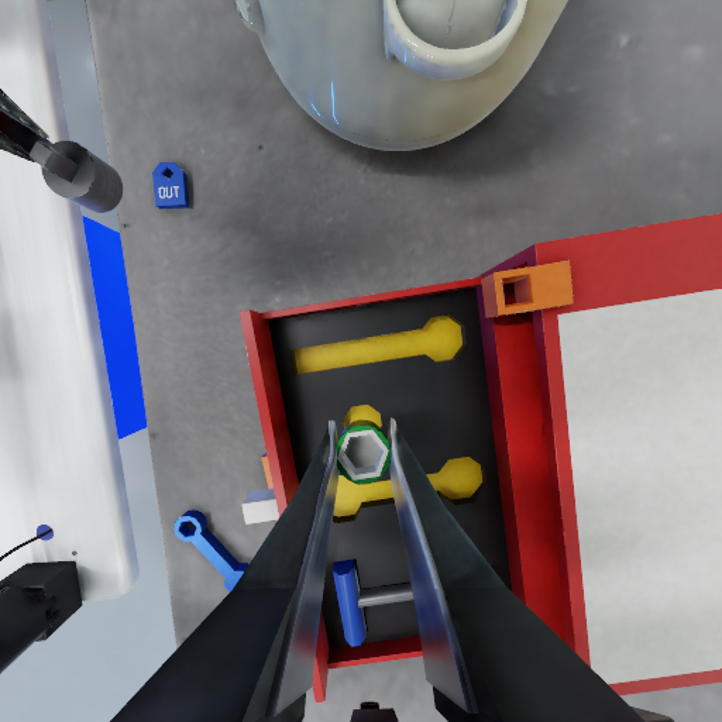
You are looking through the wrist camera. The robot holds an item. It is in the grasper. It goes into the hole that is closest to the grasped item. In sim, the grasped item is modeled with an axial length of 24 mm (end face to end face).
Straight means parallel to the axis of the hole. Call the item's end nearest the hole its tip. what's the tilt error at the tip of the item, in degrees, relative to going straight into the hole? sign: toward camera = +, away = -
-12.8°
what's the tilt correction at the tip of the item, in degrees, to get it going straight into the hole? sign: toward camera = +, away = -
+12.8°
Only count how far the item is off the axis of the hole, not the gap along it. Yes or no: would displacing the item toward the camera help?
No
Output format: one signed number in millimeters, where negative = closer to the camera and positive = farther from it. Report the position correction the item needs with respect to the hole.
3.7
